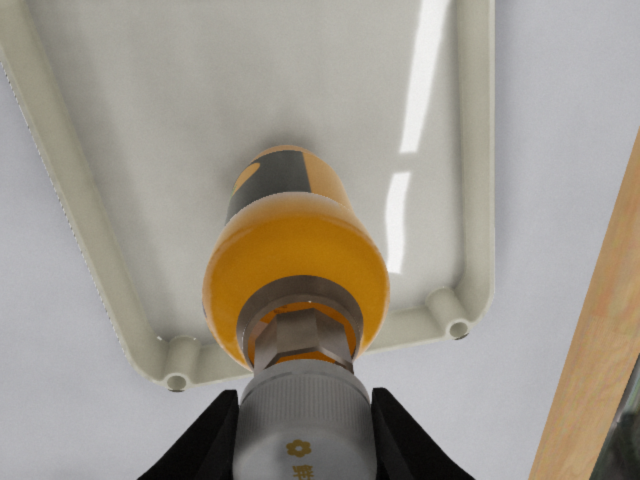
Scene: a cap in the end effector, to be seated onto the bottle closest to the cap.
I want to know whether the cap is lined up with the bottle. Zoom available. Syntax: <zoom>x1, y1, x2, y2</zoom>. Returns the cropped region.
<zoom>180, 270, 390, 480</zoom>
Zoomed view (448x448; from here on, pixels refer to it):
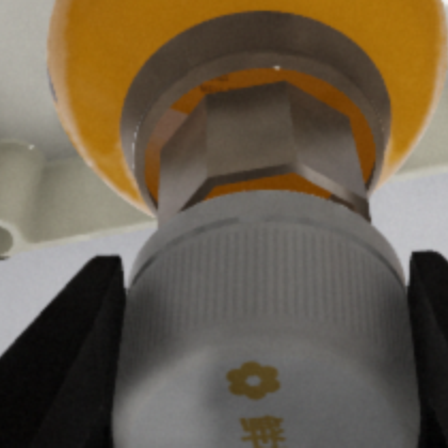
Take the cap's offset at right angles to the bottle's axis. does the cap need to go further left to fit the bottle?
no
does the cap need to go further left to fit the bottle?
no
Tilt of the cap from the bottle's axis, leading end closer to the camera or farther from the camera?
Closer
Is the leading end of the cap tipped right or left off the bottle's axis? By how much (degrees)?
Right, 4.1°
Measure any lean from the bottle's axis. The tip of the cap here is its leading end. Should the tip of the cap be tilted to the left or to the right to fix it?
The tip should be tilted to the left.
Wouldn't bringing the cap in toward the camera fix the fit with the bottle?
Yes
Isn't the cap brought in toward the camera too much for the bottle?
No
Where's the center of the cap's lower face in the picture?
[267, 294]
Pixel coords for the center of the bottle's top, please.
[269, 252]
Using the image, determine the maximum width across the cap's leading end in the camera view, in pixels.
278 px
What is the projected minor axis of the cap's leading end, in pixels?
200 px
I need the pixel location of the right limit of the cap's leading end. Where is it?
[405, 286]
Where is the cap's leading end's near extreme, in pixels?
[256, 187]
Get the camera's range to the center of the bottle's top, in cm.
12.4 cm
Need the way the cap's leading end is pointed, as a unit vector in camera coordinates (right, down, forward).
[-0.02, -0.47, 0.88]
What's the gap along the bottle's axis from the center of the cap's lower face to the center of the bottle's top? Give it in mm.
3.5 mm
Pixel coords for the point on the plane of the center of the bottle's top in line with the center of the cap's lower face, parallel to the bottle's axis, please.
[265, 272]
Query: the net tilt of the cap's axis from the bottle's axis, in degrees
4.6°
